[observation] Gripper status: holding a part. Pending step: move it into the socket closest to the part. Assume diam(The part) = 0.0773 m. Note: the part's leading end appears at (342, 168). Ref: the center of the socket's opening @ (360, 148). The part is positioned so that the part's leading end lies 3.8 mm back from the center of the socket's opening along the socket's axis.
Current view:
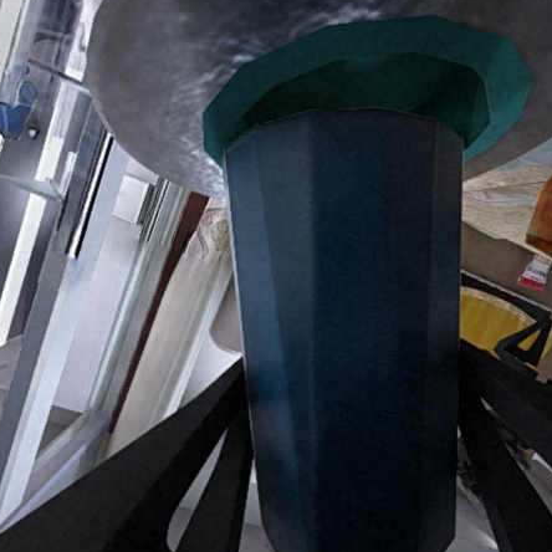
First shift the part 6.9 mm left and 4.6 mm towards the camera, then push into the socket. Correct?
Not yet. That move goes the wrong way. Tilt the part's back end 4 deg right and 3 deg towards the camera, pivoting on its leading end. Shift the part 6.9 mm right and 4.6 mm towards the camera. Then slide it straight in.
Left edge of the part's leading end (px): (231, 176)
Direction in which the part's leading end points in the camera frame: [-0.04, -1.00, 0.03]
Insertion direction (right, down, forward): [-0.11, -0.99, 0.08]
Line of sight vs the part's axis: 70 deg
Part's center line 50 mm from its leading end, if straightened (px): (358, 313)
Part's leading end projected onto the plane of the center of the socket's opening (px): (341, 157)
